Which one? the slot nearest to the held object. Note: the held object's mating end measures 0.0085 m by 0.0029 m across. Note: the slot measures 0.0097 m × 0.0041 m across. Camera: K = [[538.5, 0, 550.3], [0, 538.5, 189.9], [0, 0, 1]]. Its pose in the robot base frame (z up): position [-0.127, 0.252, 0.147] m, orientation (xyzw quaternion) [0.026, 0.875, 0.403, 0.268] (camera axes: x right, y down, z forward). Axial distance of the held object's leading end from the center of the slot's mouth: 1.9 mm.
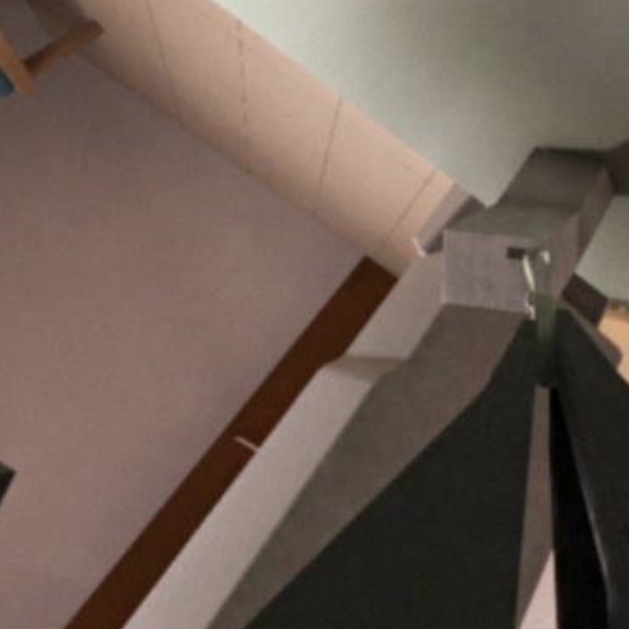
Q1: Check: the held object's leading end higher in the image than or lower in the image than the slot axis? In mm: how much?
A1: Higher, 2.2 mm
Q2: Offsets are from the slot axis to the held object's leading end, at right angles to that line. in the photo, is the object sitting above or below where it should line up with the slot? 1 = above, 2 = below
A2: 1
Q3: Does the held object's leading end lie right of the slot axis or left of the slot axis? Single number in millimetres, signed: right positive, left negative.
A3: 6.3
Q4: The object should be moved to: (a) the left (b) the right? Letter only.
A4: a
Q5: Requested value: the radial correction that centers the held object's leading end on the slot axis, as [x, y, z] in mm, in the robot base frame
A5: [5.7, 0.9, 3.3]
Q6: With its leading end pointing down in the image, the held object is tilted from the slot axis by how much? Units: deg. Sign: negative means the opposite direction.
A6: -2
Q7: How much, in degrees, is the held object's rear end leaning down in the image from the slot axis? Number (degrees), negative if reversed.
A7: 2
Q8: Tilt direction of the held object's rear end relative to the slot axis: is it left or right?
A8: Right
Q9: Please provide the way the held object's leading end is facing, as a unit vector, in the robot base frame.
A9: [0.54, 0.55, -0.63]
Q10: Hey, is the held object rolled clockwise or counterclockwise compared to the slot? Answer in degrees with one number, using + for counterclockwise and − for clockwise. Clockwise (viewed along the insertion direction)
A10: -7
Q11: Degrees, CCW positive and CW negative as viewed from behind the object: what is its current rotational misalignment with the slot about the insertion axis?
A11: -7°
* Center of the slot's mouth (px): [521, 254]
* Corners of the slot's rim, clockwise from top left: [507, 246], [535, 249], [535, 261], [506, 258]
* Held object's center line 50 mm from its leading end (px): [541, 312]
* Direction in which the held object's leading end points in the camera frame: [-0.04, -0.18, 0.98]
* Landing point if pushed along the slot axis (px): [539, 248]
